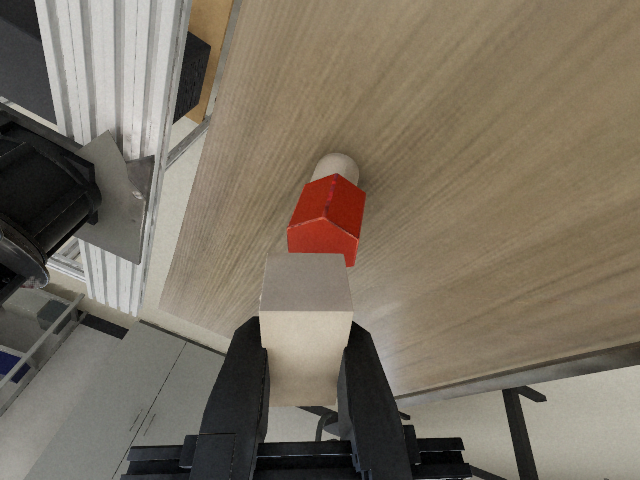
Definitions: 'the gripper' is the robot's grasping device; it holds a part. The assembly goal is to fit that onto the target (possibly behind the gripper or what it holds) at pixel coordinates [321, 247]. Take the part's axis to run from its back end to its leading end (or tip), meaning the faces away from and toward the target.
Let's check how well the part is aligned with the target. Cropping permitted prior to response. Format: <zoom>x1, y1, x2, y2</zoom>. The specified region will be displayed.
<zoom>210, 180, 450, 420</zoom>
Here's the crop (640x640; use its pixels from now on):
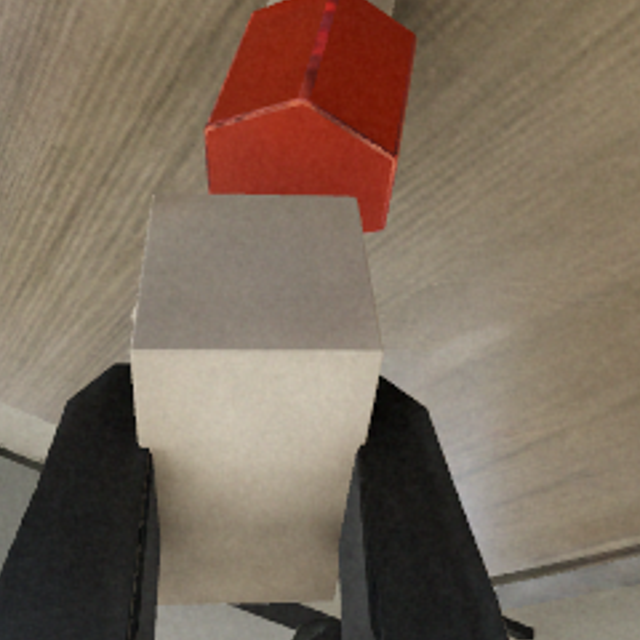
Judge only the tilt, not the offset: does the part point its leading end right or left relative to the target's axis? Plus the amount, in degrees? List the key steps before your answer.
Leading end at (249, 338)
20 mm back along its center line: (249, 443)
If it were straight, that would be at (217, 452)
The difference has a component of 29.0 px right
At about 6.7 px/mm, that's 29.0 / 6.7 = 4.3 mm
Its back end leans asin(4.3 / 20) = 12° that way, so its leading end points left
Answer: 12° left
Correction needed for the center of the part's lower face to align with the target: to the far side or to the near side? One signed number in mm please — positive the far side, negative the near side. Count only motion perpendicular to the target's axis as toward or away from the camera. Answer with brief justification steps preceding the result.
Leading end at (249, 338), target at (296, 179)
Gap along the axis ≈ 39.0 mm
Pushed straight on, it lands at (296, 172)
Its miss has a component of 7.4 px to the near side
Scale that way ≈ 3.25 px/mm
Offset = 7.4 / 3.25 = 2.3 mm
Answer: 2.3
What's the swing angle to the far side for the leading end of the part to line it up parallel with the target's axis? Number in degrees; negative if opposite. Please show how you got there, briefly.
If it were straight, the part would be seen about 61° from end-on
It's seen about 49° from end-on
Its back end leans 61 - 49 = 12° to the near side, so its leading end points to the far side
Answer: -12
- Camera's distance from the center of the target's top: 15.9 cm
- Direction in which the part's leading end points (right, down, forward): [-0.05, -0.59, 0.80]
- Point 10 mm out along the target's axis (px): (286, 217)
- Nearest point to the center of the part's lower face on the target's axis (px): (250, 345)
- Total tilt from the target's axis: 18°
